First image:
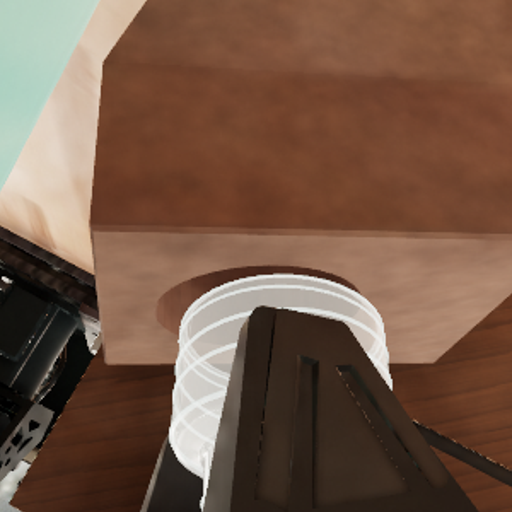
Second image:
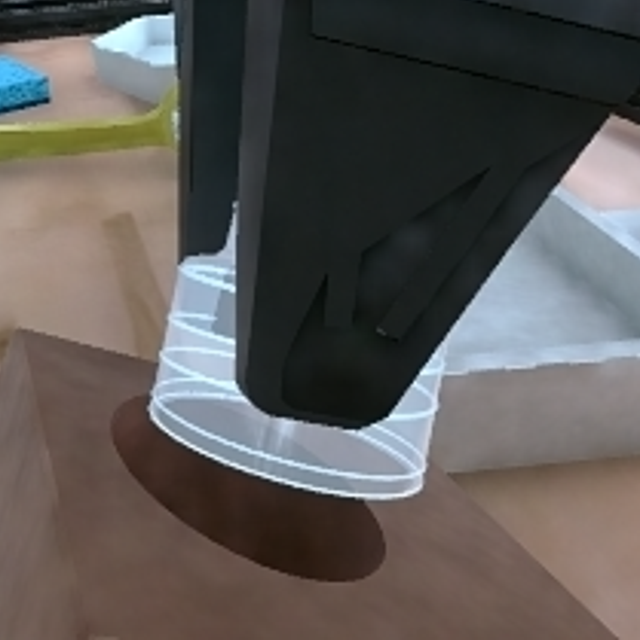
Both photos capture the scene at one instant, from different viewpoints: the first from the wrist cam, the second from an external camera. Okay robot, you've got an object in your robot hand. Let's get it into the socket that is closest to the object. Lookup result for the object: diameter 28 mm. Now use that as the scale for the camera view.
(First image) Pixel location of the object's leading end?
(281, 335)
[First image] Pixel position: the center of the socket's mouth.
(258, 310)
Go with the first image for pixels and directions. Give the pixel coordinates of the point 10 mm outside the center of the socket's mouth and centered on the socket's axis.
(262, 381)
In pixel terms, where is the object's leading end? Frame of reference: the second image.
(280, 440)
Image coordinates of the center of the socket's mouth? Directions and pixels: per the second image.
(245, 473)
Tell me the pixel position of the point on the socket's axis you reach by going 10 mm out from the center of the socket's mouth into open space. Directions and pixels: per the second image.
(283, 384)
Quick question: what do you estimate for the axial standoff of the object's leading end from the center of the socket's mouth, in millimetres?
3.9
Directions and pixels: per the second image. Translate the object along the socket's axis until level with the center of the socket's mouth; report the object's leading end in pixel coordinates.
(266, 473)
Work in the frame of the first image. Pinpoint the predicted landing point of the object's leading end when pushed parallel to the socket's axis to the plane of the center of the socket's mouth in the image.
(279, 308)
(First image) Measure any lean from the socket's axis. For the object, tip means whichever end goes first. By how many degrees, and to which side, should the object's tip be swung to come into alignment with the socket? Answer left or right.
3.5 degrees, left
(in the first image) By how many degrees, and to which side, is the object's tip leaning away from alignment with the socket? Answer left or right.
3.5 degrees, right
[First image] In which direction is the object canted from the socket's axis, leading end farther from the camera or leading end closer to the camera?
Farther
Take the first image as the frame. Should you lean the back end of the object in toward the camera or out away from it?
away
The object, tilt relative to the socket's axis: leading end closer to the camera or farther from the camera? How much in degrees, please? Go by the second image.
6.6° closer
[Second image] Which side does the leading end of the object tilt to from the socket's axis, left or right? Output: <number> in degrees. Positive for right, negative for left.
11.7
